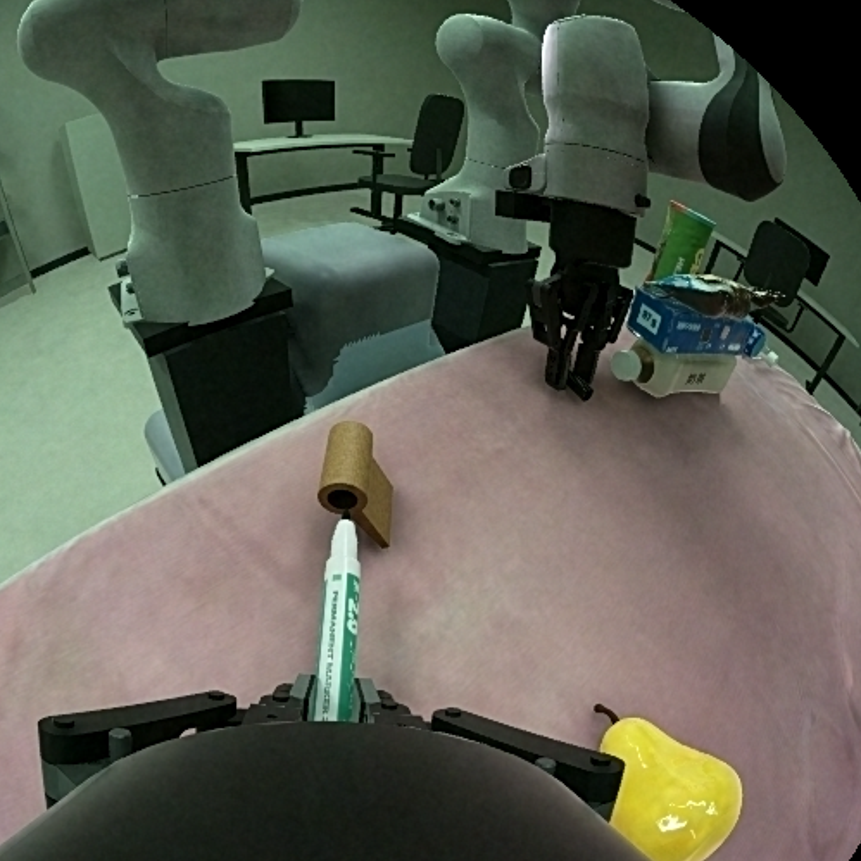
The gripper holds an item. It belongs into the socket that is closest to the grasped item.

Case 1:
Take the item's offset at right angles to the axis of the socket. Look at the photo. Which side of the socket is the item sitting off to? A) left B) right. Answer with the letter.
B
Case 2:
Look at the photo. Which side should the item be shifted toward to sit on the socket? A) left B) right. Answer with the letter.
A
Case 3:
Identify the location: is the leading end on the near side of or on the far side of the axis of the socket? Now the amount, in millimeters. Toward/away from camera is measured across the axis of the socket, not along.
6 mm to the near side
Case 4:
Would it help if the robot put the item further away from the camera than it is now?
Yes
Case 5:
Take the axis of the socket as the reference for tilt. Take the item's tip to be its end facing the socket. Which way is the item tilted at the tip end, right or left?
Left
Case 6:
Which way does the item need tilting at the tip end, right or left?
Right
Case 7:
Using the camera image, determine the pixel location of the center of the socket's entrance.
(342, 499)
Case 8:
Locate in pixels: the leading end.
(346, 509)
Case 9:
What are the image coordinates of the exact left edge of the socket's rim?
(326, 497)
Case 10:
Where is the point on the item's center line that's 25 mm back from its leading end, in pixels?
(343, 552)
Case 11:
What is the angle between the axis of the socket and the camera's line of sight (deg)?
51
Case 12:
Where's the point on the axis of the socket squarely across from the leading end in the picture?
(340, 515)
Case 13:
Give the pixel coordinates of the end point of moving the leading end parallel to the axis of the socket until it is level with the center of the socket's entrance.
(348, 493)
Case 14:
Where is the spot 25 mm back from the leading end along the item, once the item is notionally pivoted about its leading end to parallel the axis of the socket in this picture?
(340, 552)
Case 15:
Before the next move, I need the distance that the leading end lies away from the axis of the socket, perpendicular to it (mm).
7
